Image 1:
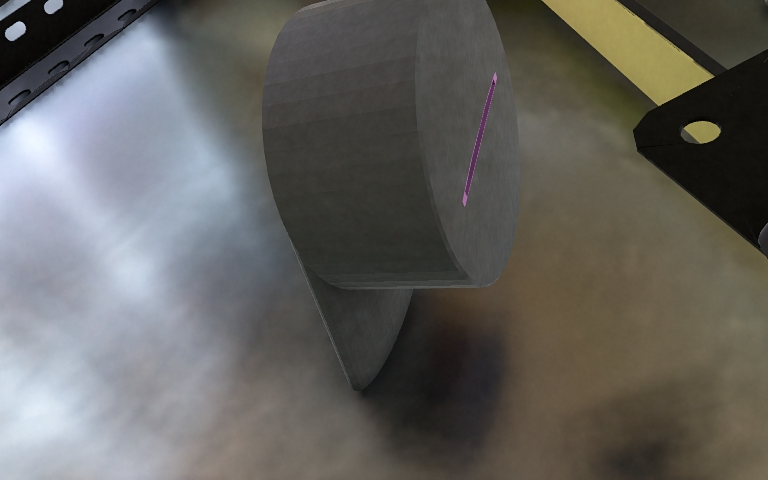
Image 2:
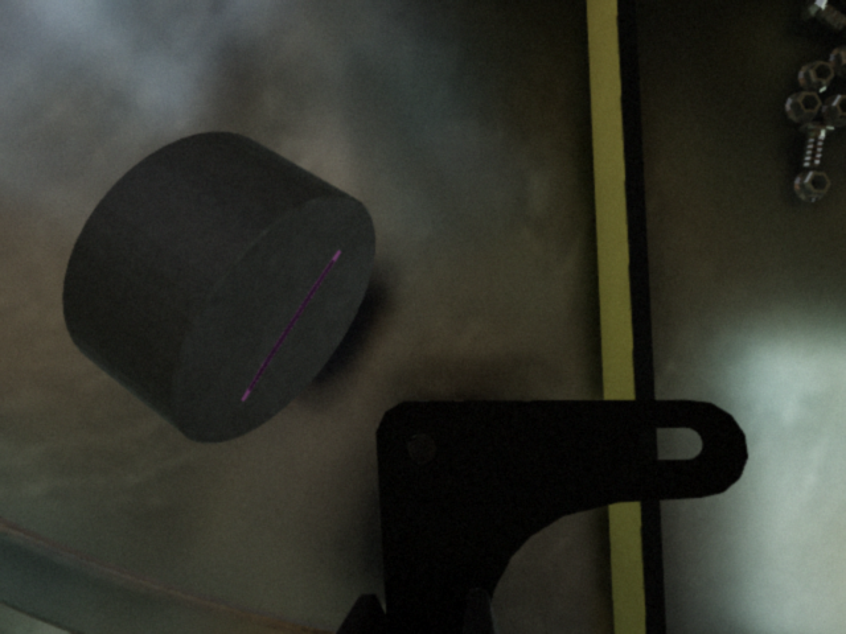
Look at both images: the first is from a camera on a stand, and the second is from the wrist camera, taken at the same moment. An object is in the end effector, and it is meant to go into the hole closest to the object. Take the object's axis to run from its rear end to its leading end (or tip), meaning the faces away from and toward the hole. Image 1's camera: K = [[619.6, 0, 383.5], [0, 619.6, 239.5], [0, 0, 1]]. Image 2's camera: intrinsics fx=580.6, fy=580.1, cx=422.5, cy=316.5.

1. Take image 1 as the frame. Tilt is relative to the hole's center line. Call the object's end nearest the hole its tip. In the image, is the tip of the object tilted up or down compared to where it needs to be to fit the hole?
up
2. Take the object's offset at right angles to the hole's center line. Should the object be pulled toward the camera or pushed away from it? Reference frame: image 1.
pushed
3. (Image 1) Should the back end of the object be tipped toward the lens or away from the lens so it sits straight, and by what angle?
Away from the lens, 7°
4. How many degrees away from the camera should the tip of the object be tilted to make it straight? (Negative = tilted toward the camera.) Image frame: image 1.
-7°
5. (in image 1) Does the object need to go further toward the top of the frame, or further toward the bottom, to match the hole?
Further toward the top
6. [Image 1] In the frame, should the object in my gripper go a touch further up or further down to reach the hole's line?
up
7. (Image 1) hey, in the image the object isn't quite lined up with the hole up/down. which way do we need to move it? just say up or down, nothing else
up
